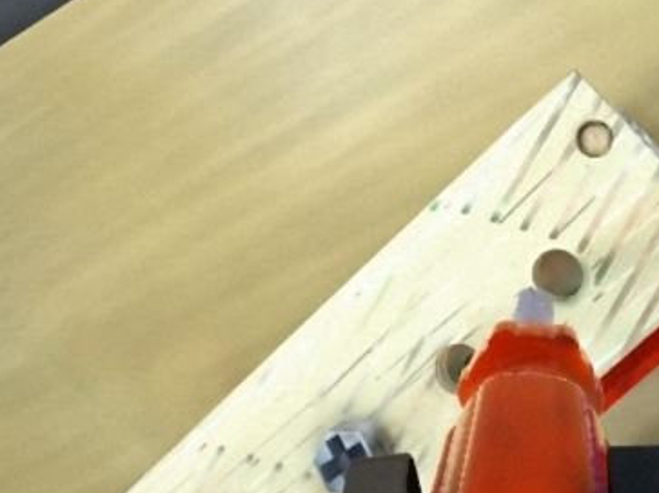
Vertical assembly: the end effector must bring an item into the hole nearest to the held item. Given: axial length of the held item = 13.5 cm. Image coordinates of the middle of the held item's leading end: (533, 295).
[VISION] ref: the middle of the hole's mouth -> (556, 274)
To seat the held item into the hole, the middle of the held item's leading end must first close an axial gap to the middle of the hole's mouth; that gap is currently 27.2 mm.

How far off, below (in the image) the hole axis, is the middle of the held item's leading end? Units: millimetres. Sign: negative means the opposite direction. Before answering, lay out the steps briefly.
Leading end at (533, 295), hole at (556, 274)
Gap along the axis ≈ 27.2 mm
Pushed straight in, it lands at (555, 284)
Its miss has a component of 9.2 px toward the bottom of the picture
Scale that way ≈ 3.55 px/mm
Offset = 9.2 / 3.55 = 2.6 mm
Answer: 2.6
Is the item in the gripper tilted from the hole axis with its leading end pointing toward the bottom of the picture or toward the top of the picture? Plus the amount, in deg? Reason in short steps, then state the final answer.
Leading end at (533, 295)
50 mm back along its center line: (531, 371)
If it were straight, that would be at (474, 325)
The difference has a component of 44.8 px toward the bottom of the picture
At about 5.38 px/mm, that's 44.8 / 5.38 = 8.3 mm
Its back end leans asin(8.3 / 50) = 10° that way, so its leading end points toward the top of the picture
Answer: Up, 10 degrees
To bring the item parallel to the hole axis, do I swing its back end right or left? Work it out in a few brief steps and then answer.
Leading end at (533, 295)
50 mm back along its center line: (531, 371)
If it were straight, that would be at (474, 325)
The difference has a component of 54.9 px right
At about 5.06 px/mm, that's 54.9 / 5.06 = 10.8 mm
Its back end leans asin(10.8 / 50) = 12° that way, so its leading end points left
Answer: Left
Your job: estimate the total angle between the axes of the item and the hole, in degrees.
16 degrees
